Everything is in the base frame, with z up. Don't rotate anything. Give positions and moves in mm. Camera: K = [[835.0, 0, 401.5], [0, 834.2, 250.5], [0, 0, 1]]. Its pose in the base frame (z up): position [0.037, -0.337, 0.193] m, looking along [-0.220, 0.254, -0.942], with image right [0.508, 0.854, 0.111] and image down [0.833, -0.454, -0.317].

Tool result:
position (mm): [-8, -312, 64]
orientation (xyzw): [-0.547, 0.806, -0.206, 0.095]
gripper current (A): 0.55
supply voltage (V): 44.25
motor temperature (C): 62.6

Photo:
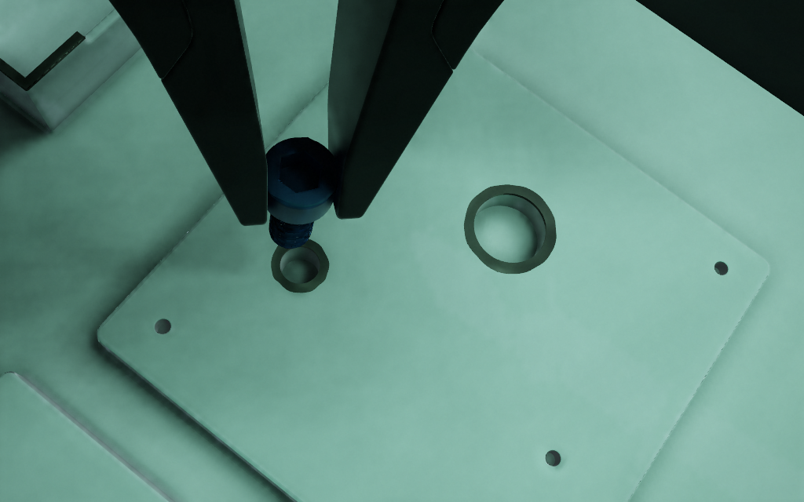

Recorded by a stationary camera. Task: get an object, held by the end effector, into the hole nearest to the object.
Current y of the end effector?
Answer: -312 mm
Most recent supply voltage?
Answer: 44.25 V
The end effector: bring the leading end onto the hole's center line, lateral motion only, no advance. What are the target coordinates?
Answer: [-9, -309, 64]
